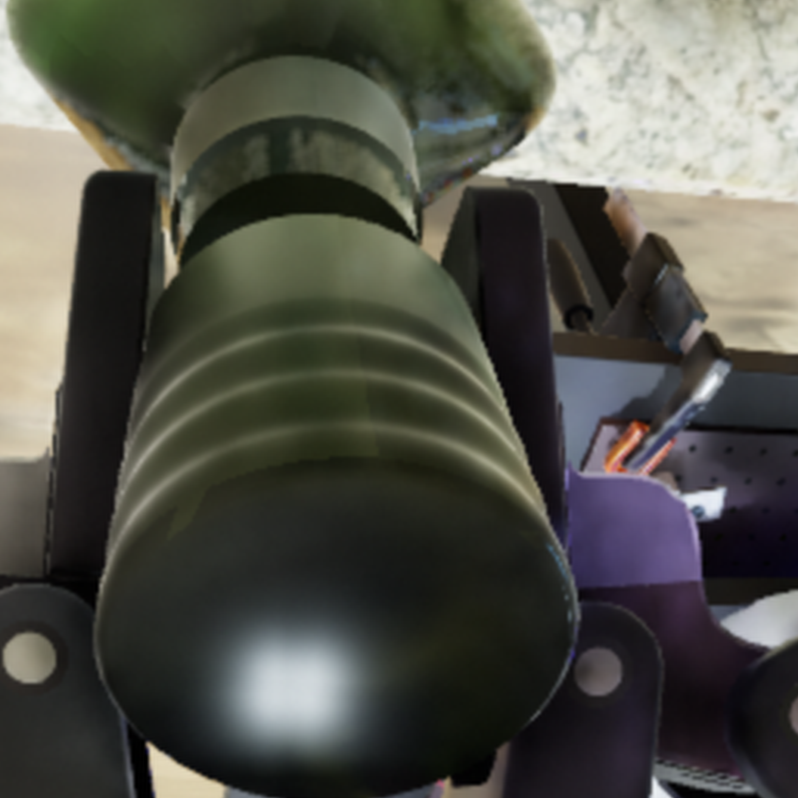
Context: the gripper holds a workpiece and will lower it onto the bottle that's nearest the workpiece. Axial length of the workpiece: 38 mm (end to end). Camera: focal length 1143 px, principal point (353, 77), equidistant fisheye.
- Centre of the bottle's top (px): (300, 279)
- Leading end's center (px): (311, 370)
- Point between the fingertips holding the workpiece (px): (308, 221)
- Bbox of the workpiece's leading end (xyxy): [142, 213, 478, 505]
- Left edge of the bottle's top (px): (176, 287)
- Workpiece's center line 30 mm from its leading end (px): (331, 583)
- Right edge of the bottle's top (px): (424, 271)
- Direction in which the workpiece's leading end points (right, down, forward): [-0.08, -0.26, 0.96]
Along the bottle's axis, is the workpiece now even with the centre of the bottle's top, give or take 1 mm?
No
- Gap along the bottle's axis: 23.6 mm
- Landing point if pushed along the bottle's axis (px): (301, 234)
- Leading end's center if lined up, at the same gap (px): (310, 419)
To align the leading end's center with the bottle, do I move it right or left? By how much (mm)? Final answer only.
Left, 0.4 mm
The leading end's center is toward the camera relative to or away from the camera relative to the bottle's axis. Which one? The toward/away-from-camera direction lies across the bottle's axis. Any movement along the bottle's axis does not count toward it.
Toward
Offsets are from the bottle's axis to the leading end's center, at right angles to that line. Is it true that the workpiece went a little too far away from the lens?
No
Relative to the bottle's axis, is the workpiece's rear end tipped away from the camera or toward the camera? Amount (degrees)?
Toward, 8.8 degrees
